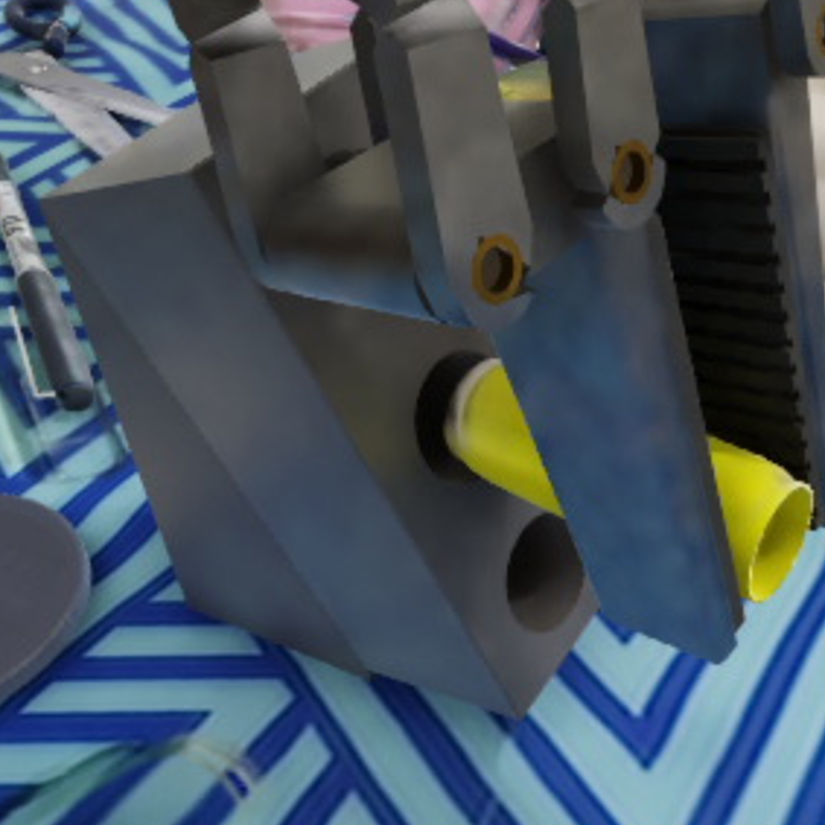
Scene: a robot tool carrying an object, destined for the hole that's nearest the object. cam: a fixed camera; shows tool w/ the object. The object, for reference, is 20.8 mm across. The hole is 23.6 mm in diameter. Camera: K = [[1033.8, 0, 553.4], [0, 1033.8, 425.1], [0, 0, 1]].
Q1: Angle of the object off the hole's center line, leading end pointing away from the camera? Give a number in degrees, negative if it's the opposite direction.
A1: -6
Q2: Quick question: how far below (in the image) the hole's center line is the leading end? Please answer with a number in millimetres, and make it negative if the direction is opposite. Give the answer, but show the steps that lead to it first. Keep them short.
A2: Leading end at (482, 409), hole at (465, 417)
Gap along the axis ≈ 5.0 mm
Pushed straight in, it lands at (461, 408)
Its miss has a component of 9.2 px up in the image
Scale that way ≈ 5.74 px/mm
Offset = 9.2 / 5.74 = 1.6 mm
Answer: -1.6
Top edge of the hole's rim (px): (470, 350)
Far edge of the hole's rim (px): (511, 420)
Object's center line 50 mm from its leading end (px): (736, 524)
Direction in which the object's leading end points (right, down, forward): [-0.77, -0.34, 0.54]
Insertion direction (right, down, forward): [-0.76, -0.06, 0.65]
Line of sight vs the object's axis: 54 deg
